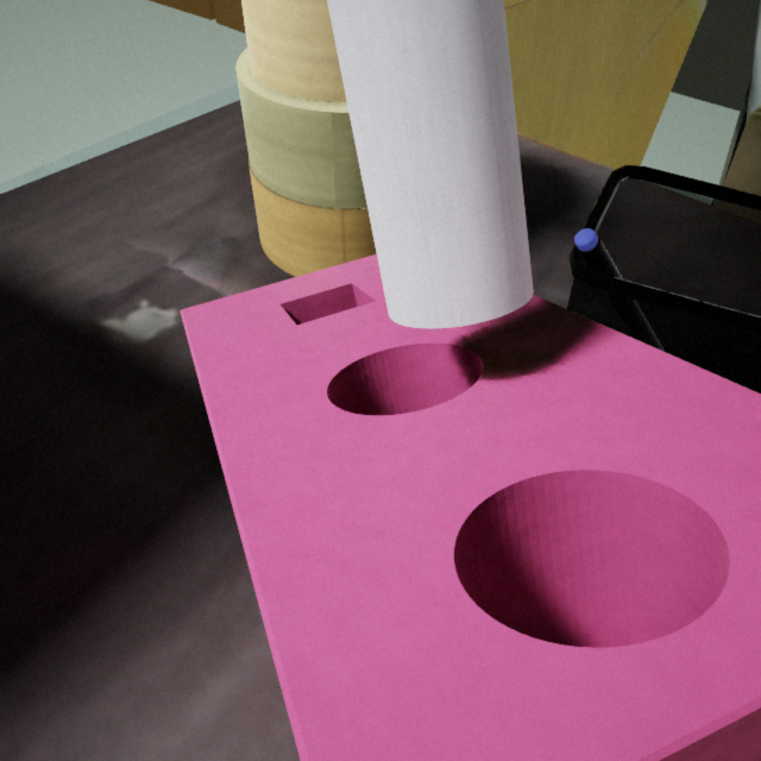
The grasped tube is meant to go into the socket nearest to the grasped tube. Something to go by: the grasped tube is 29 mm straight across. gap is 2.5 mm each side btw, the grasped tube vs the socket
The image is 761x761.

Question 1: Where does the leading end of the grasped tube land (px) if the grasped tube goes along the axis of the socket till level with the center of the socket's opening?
[470, 370]

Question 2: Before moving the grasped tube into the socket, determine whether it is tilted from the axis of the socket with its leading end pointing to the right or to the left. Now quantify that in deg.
0 deg

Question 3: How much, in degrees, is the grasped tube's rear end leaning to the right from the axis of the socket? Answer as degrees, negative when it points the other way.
0

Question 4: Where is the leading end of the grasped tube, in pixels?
[459, 300]

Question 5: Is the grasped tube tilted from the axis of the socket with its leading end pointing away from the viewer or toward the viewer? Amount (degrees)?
Toward, 1 deg

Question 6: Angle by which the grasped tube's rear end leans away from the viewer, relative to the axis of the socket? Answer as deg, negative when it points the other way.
1

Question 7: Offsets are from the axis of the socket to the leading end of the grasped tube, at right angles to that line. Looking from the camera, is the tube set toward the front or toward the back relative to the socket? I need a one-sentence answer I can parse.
It is set toward the front.

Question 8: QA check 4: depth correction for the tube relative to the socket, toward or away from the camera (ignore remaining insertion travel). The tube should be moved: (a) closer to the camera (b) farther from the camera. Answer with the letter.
b

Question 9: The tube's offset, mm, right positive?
14.0 mm

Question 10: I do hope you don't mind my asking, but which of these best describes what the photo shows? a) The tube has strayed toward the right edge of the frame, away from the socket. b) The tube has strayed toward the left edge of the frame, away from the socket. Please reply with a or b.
a

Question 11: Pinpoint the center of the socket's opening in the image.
[404, 375]

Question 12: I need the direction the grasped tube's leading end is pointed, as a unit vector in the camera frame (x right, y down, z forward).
[0.19, 0.90, 0.40]
